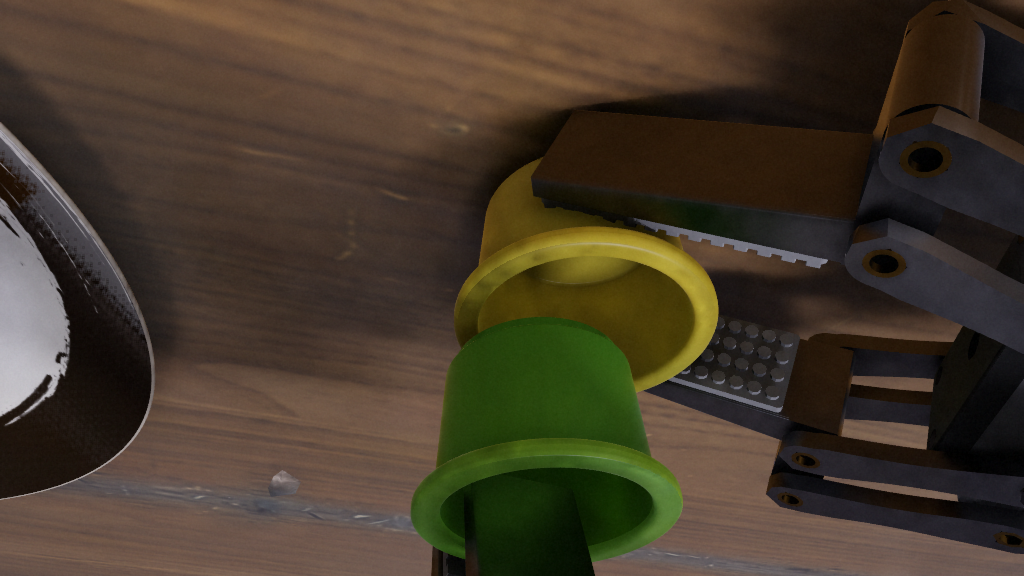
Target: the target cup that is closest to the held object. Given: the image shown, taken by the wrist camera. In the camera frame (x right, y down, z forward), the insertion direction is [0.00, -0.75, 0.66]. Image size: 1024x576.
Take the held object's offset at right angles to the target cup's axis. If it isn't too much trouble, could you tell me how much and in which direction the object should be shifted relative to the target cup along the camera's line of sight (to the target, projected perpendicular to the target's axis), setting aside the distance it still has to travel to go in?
9.6 mm toward the camera

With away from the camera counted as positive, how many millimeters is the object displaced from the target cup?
9.6 mm

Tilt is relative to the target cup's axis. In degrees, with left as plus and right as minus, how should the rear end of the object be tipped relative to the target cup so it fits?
+1.8°

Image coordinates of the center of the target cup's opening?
(584, 332)

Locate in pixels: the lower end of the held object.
(537, 368)

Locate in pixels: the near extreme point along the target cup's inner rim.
(583, 257)

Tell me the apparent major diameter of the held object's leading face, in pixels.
166 px

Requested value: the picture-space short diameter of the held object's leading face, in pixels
95 px

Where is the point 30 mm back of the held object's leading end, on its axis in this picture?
(545, 498)

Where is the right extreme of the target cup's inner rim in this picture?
(694, 327)

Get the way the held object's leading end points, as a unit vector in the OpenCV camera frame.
[-0.03, -0.75, 0.66]

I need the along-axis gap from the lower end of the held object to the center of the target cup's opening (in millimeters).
1.8 mm

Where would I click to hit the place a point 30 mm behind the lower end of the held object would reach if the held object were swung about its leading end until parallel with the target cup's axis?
(540, 498)

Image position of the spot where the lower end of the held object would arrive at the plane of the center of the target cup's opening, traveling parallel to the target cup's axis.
(537, 361)

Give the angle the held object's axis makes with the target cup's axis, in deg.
1.8 deg
